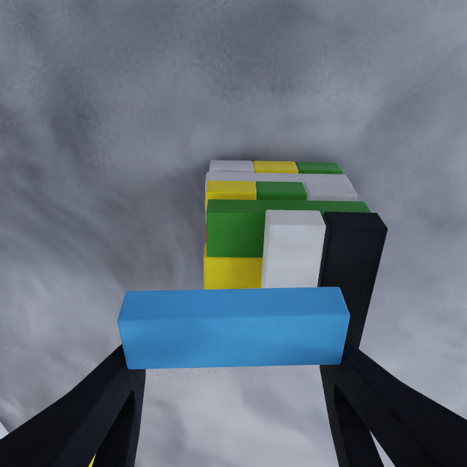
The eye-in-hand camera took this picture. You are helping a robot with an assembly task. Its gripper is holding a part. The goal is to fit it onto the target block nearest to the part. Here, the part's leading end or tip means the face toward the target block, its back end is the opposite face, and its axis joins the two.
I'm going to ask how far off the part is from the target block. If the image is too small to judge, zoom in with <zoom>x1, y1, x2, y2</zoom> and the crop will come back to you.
<zoom>90, 80, 380, 370</zoom>
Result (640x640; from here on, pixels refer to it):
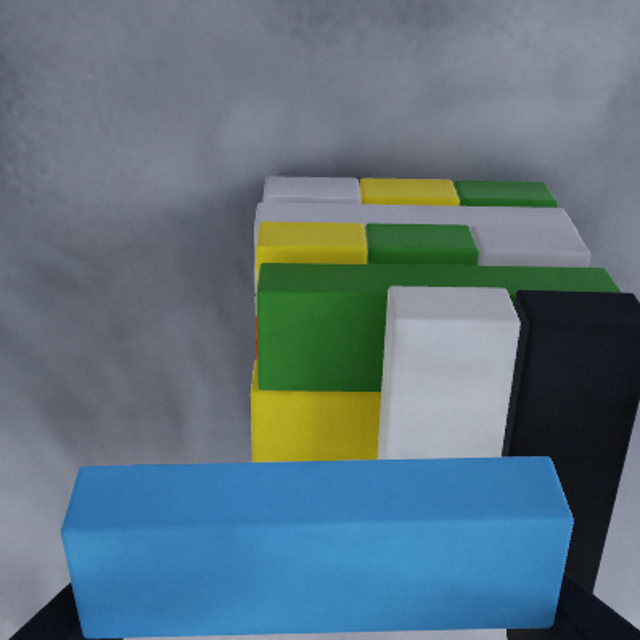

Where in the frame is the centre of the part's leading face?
(316, 513)

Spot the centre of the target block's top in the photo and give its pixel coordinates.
(314, 439)

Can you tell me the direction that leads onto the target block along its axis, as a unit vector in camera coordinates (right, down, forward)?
[0.00, -0.49, 0.87]

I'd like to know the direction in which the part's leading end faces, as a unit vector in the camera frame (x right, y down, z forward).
[-0.02, -0.55, 0.84]

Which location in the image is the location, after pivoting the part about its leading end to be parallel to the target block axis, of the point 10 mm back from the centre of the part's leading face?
(316, 577)

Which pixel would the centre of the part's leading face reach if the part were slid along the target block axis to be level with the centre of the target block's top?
(315, 368)

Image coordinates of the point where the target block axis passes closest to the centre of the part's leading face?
(314, 594)

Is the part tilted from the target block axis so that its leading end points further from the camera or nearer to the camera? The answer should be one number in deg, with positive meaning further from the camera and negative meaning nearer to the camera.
-3.9

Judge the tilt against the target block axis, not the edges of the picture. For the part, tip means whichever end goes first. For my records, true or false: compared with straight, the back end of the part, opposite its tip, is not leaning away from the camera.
False

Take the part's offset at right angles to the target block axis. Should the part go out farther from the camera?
Yes

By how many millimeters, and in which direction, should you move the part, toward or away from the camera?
12.3 mm away from the camera

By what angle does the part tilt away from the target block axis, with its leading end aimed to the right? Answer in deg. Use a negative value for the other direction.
-1.2

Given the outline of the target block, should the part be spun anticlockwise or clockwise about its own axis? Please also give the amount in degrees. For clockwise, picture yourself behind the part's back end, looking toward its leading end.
0.9° clockwise

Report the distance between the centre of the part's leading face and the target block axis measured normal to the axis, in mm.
12.3
